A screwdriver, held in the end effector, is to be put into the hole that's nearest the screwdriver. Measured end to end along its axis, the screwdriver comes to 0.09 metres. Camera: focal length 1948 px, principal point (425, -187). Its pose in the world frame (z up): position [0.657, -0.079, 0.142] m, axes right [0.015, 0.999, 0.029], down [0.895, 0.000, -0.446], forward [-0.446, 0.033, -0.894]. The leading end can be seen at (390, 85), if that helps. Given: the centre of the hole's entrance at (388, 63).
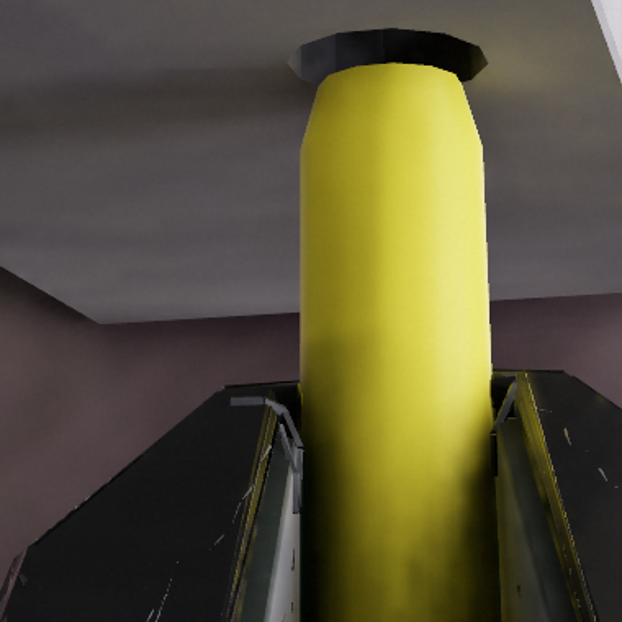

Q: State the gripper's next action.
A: Shift the screwdriver 1.7 mm toward the camera. Then slide it straight in.

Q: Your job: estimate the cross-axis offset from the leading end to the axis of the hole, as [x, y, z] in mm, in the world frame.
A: [0.0, -0.1, 1.7]

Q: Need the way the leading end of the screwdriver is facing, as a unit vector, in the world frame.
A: [-1.00, -0.01, 0.02]

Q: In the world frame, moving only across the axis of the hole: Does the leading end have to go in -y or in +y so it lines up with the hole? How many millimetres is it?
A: 0.1 mm -y

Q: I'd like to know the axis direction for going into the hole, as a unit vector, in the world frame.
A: [-1.00, 0.00, 0.00]
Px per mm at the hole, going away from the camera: 7.2
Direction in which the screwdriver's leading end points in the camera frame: [-0.03, -0.90, 0.43]
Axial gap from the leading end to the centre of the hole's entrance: 0.5 mm
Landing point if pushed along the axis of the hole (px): (390, 75)
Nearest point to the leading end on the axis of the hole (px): (388, 73)
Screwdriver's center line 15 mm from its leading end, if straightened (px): (392, 417)
